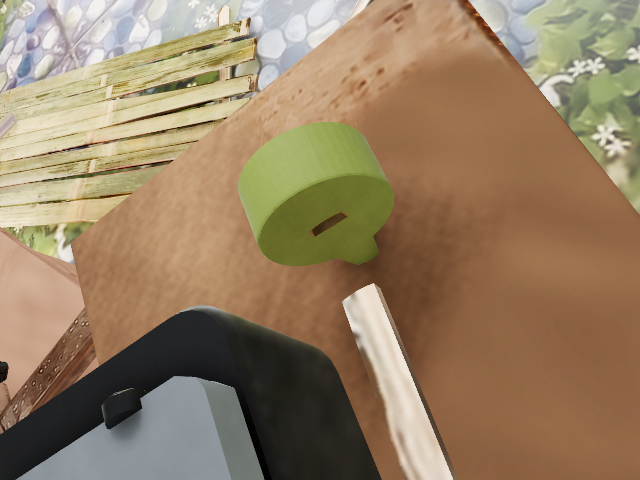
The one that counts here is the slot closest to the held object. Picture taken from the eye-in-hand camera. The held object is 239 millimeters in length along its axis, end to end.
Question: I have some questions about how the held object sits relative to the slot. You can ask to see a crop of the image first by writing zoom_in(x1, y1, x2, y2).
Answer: zoom_in(240, 150, 500, 410)
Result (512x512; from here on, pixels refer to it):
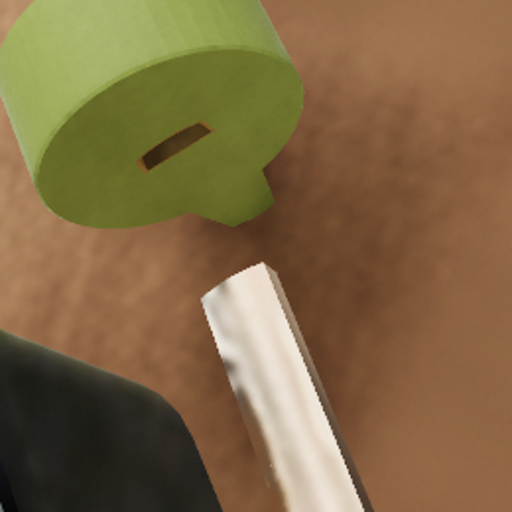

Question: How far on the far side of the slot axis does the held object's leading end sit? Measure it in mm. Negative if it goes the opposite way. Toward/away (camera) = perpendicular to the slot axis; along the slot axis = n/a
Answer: -0.1

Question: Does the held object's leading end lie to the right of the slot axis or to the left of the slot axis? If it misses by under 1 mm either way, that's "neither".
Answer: neither

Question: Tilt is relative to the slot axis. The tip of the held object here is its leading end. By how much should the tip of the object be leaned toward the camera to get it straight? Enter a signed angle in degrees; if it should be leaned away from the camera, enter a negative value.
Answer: 11°

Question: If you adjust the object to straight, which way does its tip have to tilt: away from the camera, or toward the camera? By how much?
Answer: Toward the camera, 11 degrees

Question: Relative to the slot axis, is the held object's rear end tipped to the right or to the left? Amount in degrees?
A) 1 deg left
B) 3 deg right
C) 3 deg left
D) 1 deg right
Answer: C
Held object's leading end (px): (235, 284)
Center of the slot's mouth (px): (172, 145)
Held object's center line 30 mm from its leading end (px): (293, 435)
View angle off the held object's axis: 54 deg
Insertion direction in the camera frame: [-0.34, -0.79, 0.52]
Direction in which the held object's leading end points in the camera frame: [-0.25, -0.70, 0.67]
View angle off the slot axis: 58 deg
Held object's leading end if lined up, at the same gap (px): (235, 285)
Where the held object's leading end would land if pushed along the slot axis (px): (173, 144)
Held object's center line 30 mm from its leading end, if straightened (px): (307, 446)
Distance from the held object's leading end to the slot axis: 0.2 mm
